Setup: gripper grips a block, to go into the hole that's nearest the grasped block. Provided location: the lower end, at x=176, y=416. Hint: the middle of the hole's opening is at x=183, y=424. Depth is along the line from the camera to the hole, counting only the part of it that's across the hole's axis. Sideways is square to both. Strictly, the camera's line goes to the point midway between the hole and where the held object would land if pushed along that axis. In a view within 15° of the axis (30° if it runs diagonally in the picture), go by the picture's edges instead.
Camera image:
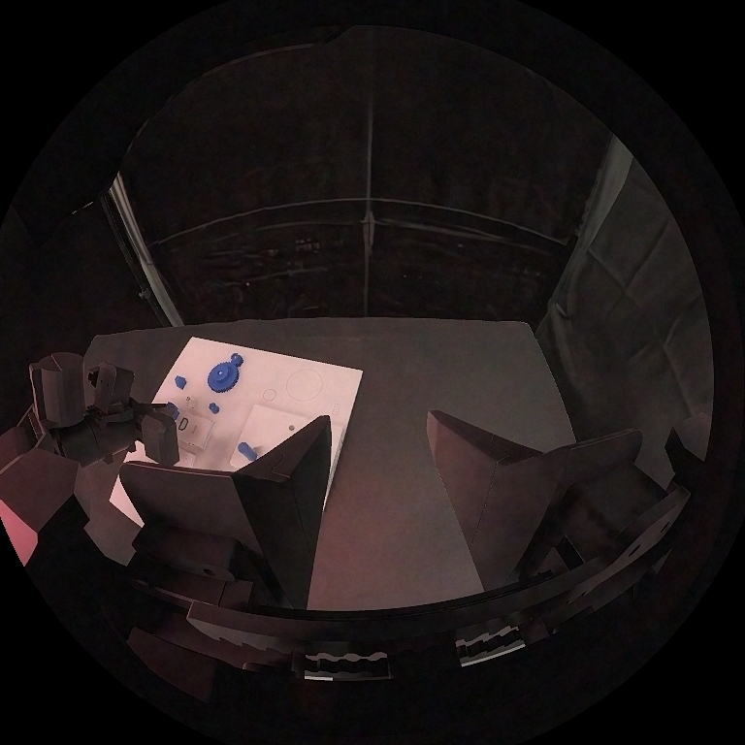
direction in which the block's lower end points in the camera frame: [-0.03, 0.58, 0.81]
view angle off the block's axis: 45°
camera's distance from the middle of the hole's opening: 50.8 cm
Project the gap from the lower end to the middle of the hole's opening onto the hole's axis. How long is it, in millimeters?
Unclear at this size: roughly 11 to 63 mm. A closer look would settle it.
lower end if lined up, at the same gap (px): x=173, y=415
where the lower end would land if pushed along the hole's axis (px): x=186, y=424
